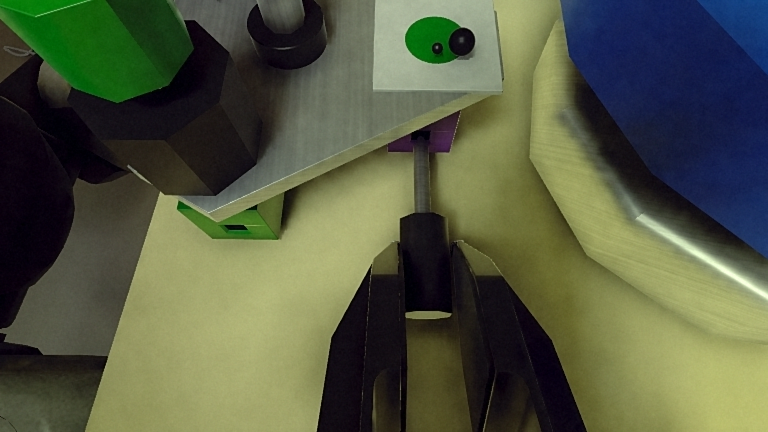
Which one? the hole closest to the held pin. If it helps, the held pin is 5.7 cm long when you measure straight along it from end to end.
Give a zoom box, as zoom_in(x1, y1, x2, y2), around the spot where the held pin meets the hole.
zoom_in(340, 80, 480, 220)
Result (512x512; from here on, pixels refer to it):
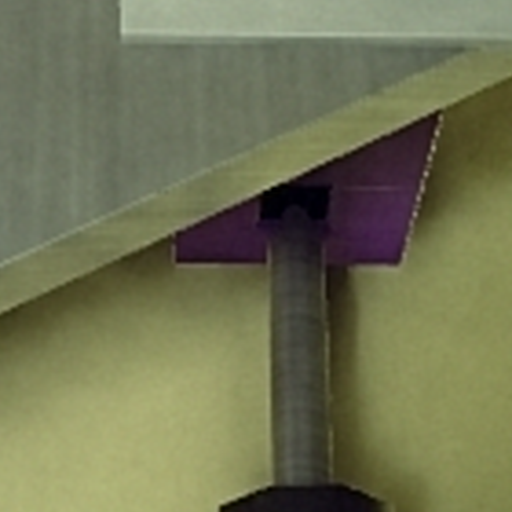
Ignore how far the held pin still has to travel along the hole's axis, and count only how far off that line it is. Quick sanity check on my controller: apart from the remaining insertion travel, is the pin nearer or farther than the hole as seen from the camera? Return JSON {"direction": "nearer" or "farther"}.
{"direction": "nearer"}
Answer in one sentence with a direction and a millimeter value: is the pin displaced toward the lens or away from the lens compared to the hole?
It is displaced 2 mm toward the lens.
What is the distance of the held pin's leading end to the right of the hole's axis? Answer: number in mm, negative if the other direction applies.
0
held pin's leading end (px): [294, 209]
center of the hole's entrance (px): [295, 206]
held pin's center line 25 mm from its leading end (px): [301, 467]
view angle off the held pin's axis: 57 degrees
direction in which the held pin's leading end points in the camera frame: [0.01, -0.93, 0.38]
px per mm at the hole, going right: 11.1
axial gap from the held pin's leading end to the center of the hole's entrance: 2 mm
